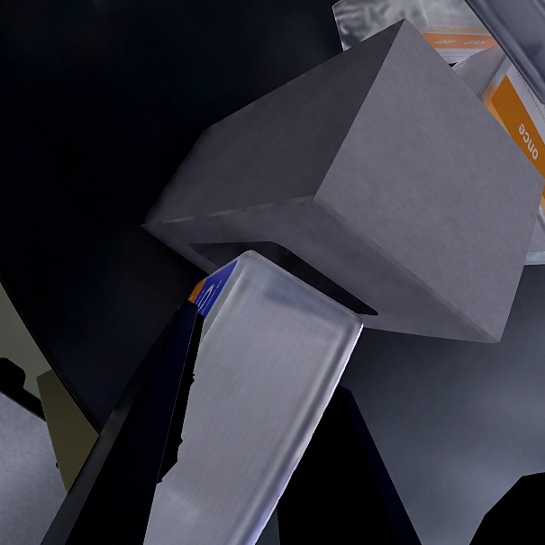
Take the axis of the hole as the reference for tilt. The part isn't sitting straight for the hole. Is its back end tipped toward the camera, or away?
Toward

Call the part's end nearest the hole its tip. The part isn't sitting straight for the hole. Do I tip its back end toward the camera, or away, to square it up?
Away

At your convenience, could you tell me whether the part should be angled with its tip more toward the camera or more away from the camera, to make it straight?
Toward

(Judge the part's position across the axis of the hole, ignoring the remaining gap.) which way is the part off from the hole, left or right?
right
